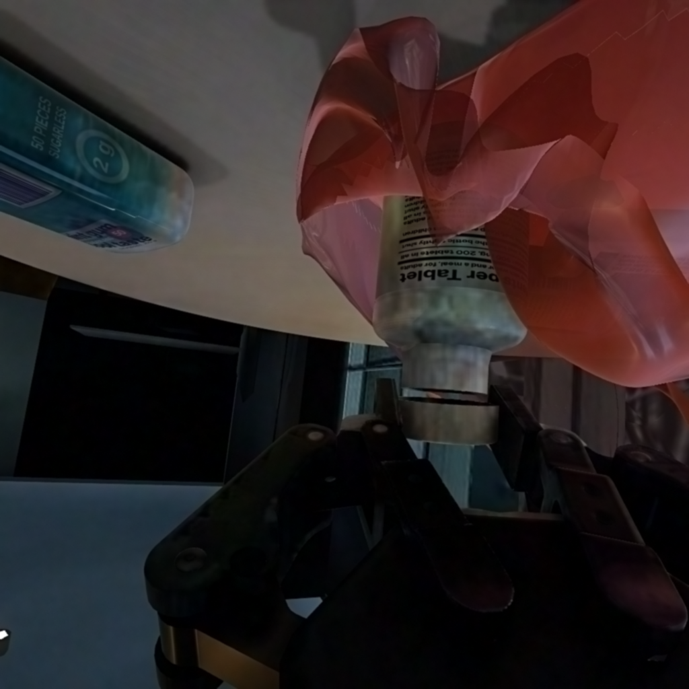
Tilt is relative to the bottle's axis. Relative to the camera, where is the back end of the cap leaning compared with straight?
Away from the camera
